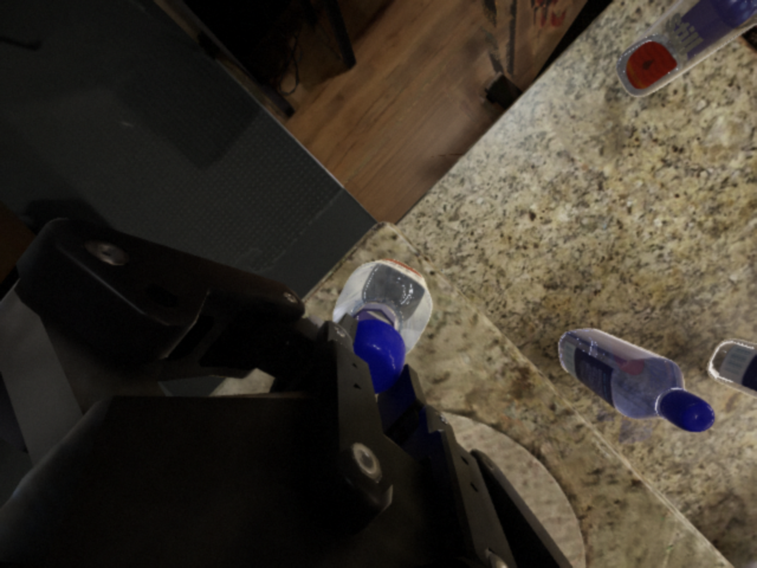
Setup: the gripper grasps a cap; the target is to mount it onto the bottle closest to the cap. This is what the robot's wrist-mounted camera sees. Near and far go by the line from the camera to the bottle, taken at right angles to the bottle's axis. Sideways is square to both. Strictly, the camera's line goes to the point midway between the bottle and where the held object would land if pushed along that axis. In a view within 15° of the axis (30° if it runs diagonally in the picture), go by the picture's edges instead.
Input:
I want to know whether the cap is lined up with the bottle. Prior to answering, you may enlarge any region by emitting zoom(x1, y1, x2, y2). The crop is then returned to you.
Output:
zoom(290, 270, 420, 400)
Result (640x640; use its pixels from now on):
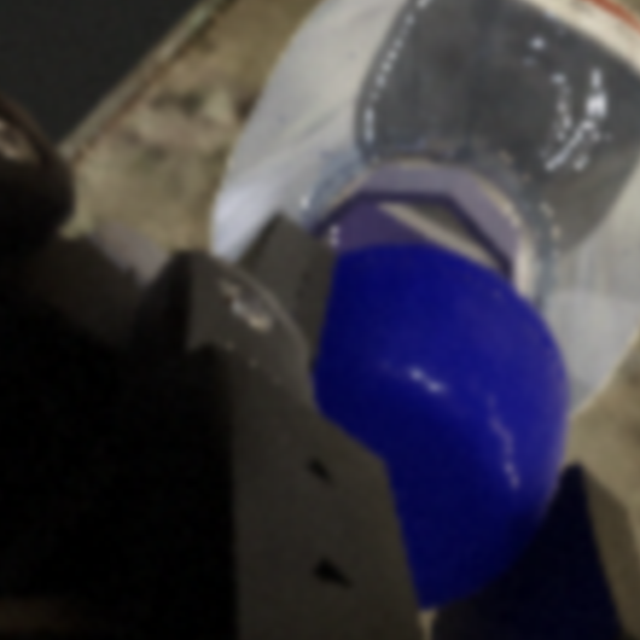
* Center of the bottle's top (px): [399, 301]
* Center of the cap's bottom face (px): [418, 373]
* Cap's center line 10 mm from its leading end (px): [395, 429]
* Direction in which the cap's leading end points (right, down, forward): [0.21, -0.35, 0.91]
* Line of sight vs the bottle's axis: 17.1°
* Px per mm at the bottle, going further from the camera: 8.8
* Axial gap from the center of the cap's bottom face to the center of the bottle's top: 13.1 mm
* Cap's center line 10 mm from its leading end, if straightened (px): [405, 405]
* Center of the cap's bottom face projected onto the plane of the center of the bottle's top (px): [434, 336]

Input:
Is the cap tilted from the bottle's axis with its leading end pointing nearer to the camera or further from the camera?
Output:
Nearer

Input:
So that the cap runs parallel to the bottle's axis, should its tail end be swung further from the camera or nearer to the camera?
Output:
Nearer

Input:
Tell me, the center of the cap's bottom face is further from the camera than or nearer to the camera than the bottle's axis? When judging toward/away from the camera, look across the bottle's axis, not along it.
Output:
Further
